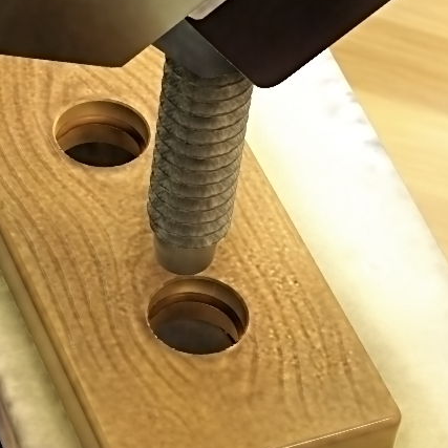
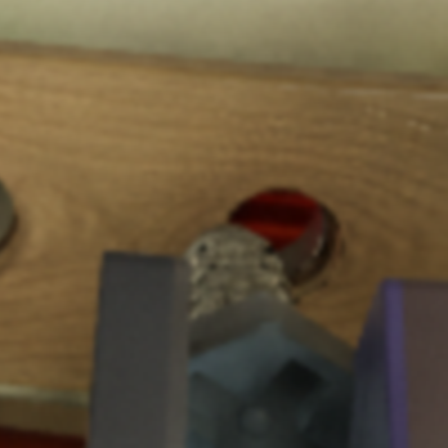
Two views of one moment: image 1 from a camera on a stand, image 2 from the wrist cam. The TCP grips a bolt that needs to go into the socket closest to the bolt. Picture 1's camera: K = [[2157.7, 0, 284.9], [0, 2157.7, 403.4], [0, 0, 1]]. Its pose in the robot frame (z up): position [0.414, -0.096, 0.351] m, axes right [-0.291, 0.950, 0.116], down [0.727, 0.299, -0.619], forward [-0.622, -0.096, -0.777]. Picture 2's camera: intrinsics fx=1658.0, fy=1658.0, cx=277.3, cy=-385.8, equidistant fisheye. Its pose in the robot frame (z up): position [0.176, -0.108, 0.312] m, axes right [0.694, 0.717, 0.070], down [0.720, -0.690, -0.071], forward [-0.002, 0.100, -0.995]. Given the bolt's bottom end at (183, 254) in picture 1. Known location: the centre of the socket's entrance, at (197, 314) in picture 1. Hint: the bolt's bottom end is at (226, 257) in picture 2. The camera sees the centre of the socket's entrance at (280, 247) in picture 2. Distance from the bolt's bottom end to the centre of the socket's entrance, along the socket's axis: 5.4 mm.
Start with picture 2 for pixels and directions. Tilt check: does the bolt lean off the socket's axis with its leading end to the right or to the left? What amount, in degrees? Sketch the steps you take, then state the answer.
Leading end at (226, 257)
50 mm back along its center line: (260, 436)
If it were straight, that would be at (251, 444)
The difference has a component of 9.7 px to the right
At about 12.44 px/mm, that's 9.7 / 12.44 = 0.8 mm
Its back end leans asin(0.8 / 50) = 1° that way, so its leading end points to the left
=> Left, 1°
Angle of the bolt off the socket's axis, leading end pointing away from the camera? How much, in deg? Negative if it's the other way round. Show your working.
Leading end at (226, 257)
50 mm back along its center line: (260, 436)
If it were straight, that would be at (251, 444)
The difference has a component of 6.1 px nearer to the camera
At about 10.89 px/mm, that's 6.1 / 10.89 = 0.6 mm
Its back end leans asin(0.6 / 50) = 1° that way, so its leading end points further from the camera
=> 1
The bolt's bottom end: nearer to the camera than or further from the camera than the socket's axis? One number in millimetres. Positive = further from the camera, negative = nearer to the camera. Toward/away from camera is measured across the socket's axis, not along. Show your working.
Picture 2: leading end at (226, 257), socket at (280, 247)
Picture 1: leading end at (183, 254), socket at (197, 314)
Let g be the gap along the axis, d the offset away from picture 2's camera, and s the offset to the right in picture 2
s ≈ -6.1 mm
In picture 2 it looks -0.2 mm out along the axis: 0.31 g + 0.95 d + 0.05 s = -0.2
In picture 1 it looks 7.8 mm out along the axis: 0.66 g - 0.51 d - 0.55 s = 7.8
Solving: g = 5.4 mm, d = -1.7 mm
=> -1.7
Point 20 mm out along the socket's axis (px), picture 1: (210, 213)
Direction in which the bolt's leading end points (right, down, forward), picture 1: [-0.13, 0.61, 0.78]
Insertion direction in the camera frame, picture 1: [-0.12, 0.62, 0.78]
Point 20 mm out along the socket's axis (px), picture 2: (295, 306)
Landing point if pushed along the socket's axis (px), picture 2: (224, 243)
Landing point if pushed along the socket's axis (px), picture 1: (180, 281)
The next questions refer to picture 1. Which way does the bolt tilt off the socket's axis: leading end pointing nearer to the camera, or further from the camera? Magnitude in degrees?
0°
